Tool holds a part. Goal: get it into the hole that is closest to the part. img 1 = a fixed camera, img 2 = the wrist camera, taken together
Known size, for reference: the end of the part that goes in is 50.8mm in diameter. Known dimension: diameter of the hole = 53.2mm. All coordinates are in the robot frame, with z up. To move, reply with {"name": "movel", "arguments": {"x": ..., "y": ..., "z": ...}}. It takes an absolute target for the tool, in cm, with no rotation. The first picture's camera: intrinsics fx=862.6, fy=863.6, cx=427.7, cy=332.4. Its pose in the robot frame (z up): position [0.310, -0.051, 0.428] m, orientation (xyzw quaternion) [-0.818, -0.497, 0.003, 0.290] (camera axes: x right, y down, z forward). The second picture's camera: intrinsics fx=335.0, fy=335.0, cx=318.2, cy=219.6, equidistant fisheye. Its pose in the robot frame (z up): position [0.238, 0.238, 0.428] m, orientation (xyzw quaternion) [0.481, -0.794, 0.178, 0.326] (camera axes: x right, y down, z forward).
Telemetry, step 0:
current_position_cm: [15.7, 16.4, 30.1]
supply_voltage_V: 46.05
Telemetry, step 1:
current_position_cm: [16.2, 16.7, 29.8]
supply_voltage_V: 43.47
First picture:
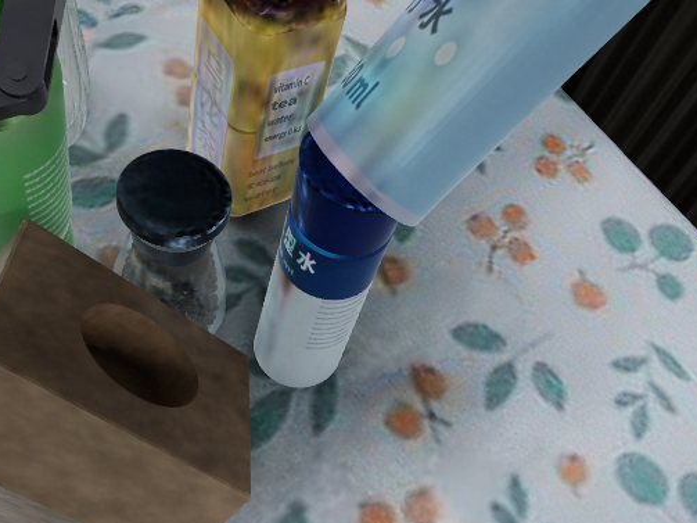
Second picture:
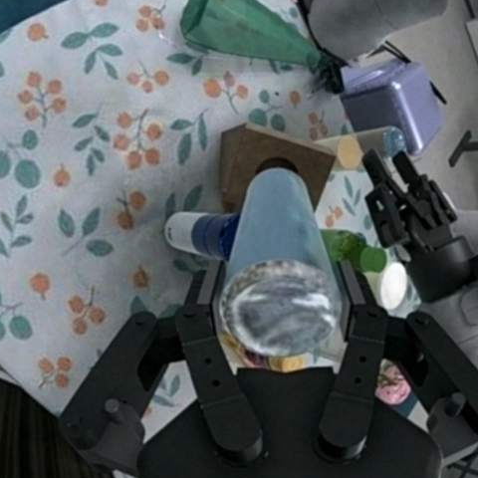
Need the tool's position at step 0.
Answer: [15.7, 16.4, 30.1]

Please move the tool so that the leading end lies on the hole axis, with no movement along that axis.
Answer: {"name": "movel", "arguments": {"x": 14.3, "y": 17.1, "z": 29.2}}
